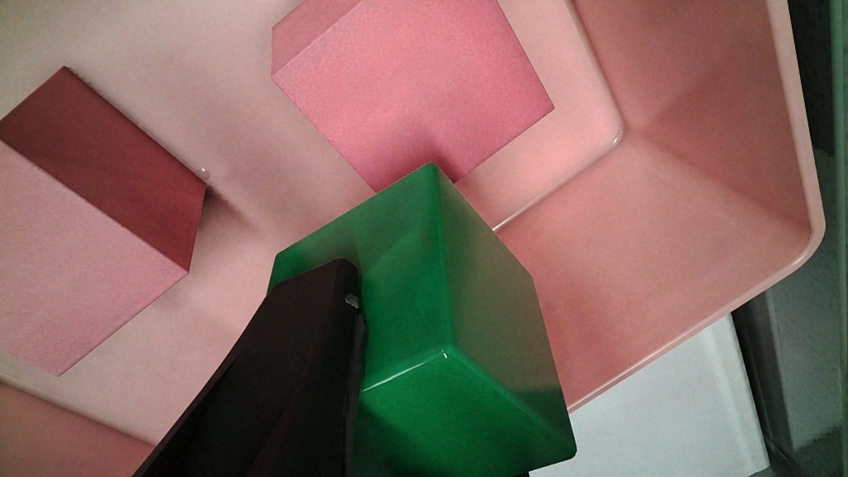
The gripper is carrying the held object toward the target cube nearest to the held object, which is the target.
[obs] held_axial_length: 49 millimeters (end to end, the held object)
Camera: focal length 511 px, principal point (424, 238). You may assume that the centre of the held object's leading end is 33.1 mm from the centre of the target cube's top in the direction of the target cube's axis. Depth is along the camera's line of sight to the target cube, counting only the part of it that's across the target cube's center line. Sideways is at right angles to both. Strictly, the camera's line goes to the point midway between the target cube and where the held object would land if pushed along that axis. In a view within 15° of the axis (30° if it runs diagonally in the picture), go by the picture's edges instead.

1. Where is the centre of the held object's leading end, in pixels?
(408, 264)
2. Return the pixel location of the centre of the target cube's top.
(425, 95)
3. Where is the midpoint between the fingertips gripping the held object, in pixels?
(407, 340)
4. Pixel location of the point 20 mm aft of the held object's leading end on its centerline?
(410, 327)
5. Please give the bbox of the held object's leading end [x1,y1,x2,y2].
[272, 155, 534, 340]
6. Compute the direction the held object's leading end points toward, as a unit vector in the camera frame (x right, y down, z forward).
[-0.04, -0.70, 0.72]
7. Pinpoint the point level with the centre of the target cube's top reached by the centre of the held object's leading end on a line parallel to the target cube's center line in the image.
(384, 201)
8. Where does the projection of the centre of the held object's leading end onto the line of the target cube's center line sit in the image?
(461, 142)
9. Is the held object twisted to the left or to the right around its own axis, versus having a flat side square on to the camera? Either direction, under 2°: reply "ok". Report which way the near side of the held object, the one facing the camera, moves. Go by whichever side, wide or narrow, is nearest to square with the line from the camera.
Left
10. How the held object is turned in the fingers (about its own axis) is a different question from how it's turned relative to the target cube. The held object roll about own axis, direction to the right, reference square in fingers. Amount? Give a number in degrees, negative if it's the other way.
-1
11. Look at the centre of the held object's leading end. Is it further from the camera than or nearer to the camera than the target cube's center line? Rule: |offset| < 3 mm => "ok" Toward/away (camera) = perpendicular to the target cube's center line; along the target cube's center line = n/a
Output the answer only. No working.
Further
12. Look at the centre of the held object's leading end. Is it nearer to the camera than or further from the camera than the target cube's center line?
Further
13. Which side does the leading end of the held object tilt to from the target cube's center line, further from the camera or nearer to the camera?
Nearer
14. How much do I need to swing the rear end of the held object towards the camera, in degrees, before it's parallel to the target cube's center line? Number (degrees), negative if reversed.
4
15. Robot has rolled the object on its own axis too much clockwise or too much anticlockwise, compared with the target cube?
anticlockwise
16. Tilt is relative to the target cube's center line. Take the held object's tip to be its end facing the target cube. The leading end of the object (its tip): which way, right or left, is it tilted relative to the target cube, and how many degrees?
Right, 15°
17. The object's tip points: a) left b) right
b
